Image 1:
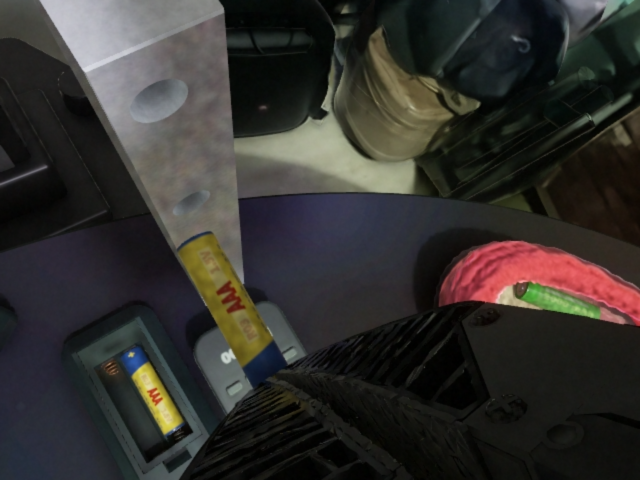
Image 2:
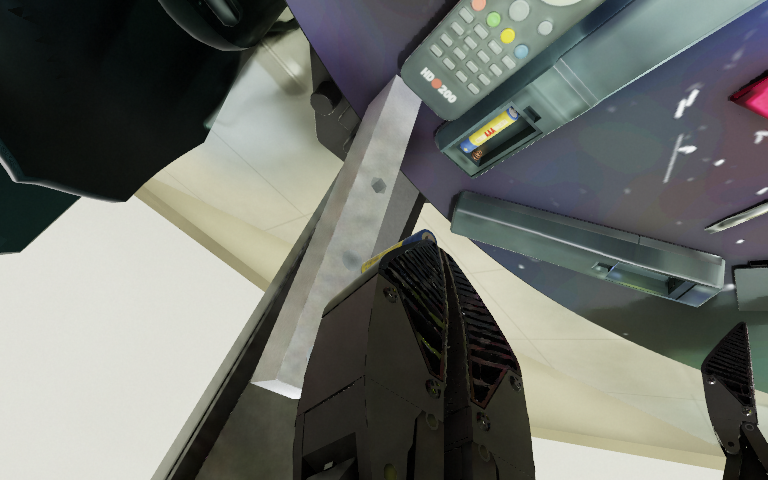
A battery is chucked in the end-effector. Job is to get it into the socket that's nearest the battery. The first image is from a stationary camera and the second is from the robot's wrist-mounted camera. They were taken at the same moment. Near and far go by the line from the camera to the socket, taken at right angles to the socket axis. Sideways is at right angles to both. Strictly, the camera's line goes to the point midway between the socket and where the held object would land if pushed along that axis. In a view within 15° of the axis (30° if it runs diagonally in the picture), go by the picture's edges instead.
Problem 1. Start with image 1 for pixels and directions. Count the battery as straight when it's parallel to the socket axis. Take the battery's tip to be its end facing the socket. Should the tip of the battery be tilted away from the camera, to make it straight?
Yes

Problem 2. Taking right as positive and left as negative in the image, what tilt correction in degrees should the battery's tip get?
-2°

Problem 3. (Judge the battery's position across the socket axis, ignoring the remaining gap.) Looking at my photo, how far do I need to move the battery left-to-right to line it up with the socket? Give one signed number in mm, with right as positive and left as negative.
+5 mm

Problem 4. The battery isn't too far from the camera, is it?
No, it isn't.

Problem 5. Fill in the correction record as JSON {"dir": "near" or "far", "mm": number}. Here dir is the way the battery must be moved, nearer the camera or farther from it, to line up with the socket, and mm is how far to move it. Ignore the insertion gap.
{"dir": "far", "mm": 8}
